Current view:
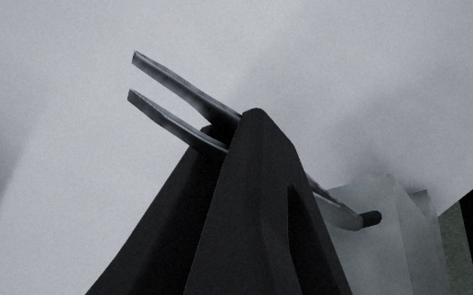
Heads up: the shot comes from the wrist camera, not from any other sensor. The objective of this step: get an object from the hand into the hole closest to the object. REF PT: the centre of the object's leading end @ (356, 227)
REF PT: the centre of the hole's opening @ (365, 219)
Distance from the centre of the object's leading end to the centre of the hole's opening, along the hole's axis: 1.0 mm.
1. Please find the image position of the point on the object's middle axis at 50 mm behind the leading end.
(260, 162)
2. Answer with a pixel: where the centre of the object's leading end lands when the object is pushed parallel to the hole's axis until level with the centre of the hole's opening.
(358, 229)
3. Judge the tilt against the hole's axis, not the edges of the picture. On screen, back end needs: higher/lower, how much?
Higher, 2°
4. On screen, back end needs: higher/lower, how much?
Higher, 2°
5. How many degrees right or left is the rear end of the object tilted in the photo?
3° left.
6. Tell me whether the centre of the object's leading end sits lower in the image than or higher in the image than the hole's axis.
lower
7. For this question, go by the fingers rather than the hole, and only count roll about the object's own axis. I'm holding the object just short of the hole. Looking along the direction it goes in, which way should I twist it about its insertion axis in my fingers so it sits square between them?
Counterclockwise
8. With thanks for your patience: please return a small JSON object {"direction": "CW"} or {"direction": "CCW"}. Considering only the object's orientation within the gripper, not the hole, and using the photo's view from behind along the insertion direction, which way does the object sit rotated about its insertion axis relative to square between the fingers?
{"direction": "CW"}
